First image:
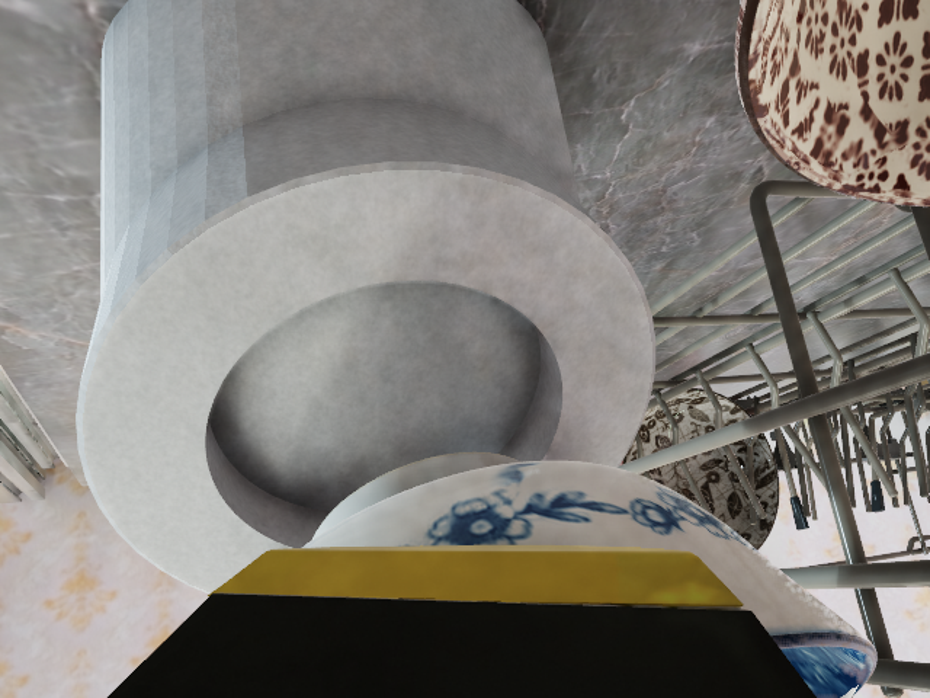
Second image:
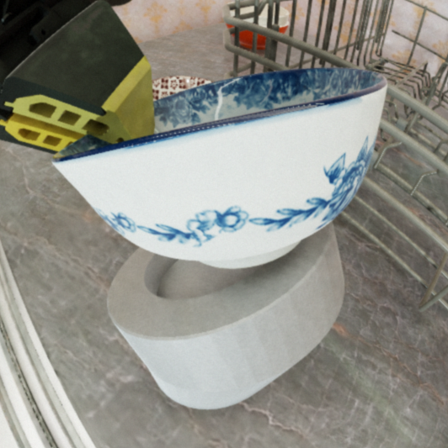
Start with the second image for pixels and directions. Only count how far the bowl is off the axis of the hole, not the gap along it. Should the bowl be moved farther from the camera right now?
Yes
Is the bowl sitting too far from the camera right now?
No
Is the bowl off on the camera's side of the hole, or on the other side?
the camera's side
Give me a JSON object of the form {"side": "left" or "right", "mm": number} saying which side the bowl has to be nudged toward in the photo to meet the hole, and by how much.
{"side": "left", "mm": 16.5}
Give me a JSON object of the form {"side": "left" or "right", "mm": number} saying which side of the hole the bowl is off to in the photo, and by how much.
{"side": "right", "mm": 16.5}
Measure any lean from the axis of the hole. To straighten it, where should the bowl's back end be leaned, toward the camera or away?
It should be leaned away from the camera.
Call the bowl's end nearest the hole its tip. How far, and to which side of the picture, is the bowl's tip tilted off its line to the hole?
8° to the left
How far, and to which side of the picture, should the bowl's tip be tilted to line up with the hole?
8° to the right
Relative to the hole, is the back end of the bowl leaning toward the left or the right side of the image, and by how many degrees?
Toward the right side, 8 degrees
